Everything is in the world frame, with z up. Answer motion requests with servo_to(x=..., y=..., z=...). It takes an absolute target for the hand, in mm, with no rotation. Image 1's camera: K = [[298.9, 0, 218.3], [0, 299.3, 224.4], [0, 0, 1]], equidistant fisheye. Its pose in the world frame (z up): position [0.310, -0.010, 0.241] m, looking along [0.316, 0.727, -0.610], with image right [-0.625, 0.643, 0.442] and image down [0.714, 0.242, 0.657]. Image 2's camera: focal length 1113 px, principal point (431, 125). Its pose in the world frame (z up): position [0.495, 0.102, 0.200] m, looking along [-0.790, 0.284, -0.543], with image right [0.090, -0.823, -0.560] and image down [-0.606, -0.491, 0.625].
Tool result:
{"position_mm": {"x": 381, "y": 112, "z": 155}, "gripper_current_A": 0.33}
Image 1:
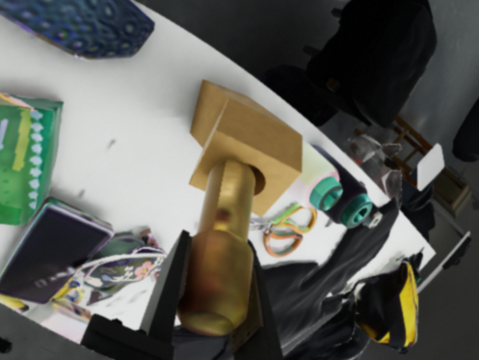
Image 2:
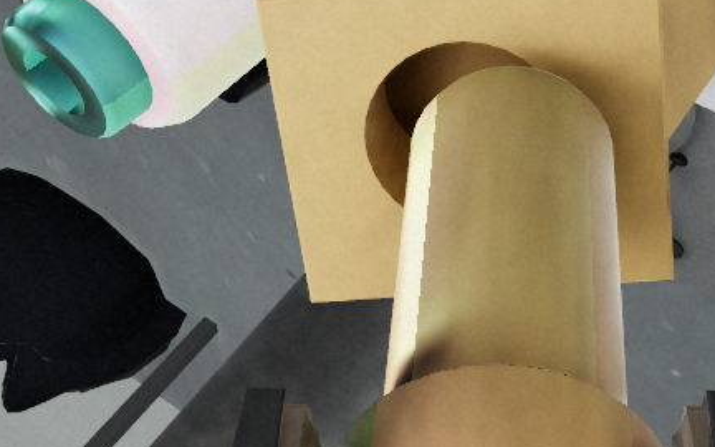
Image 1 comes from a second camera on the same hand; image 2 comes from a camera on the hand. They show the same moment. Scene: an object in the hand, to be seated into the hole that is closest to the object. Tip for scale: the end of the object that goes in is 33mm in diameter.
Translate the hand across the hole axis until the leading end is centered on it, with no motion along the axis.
servo_to(x=380, y=119, z=159)

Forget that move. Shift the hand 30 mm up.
servo_to(x=381, y=112, z=185)
